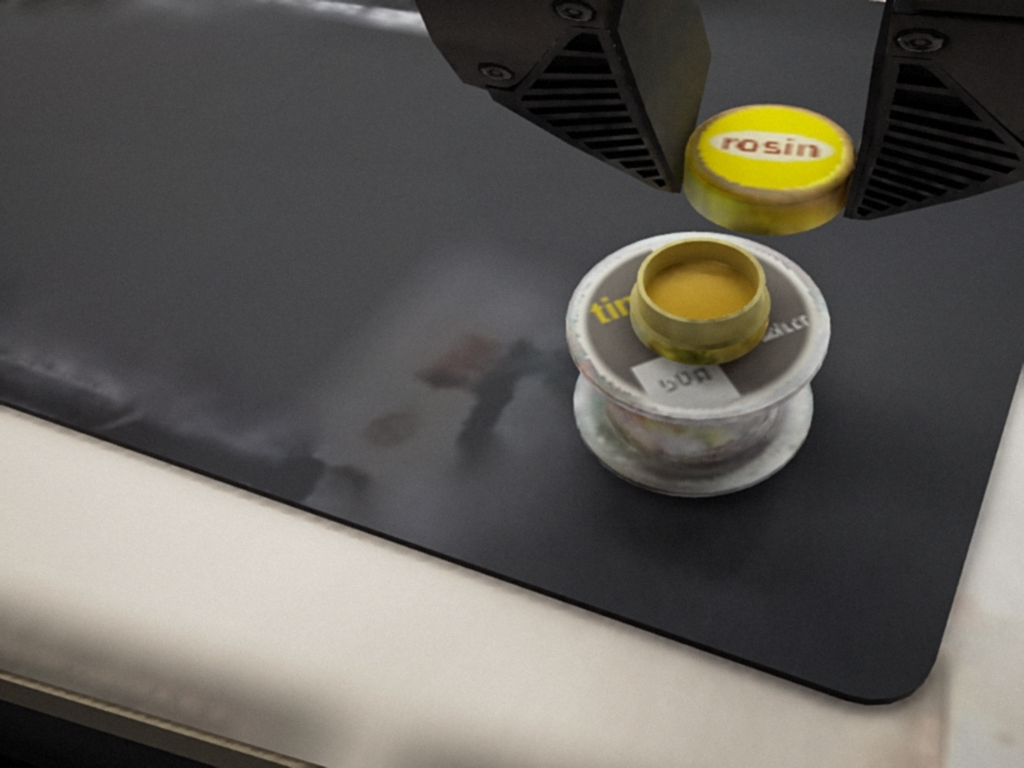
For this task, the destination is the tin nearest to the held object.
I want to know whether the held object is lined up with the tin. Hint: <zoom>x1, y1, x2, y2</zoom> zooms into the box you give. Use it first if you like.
<zoom>590, 40, 970, 420</zoom>
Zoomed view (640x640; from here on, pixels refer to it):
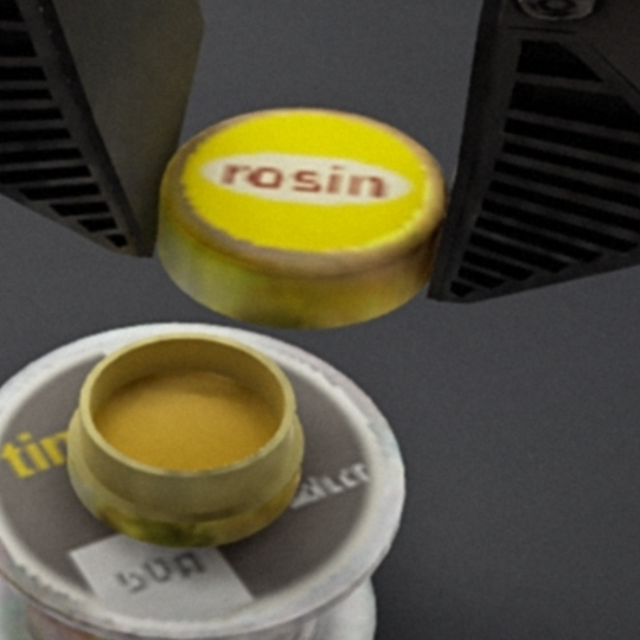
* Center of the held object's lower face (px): [295, 241]
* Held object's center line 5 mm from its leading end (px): [300, 203]
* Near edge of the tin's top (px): [177, 477]
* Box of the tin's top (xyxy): [79, 331, 295, 477]
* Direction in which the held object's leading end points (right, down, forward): [0.10, 0.66, 0.74]
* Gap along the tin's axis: 27.4 mm
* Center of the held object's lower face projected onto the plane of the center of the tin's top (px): [274, 422]
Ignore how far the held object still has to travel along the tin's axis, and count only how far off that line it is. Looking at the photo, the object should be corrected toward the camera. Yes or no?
No
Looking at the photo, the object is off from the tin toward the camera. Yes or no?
Yes
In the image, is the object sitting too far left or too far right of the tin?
Right
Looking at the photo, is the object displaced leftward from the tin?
No
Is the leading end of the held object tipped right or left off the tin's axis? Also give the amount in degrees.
Left, 1°
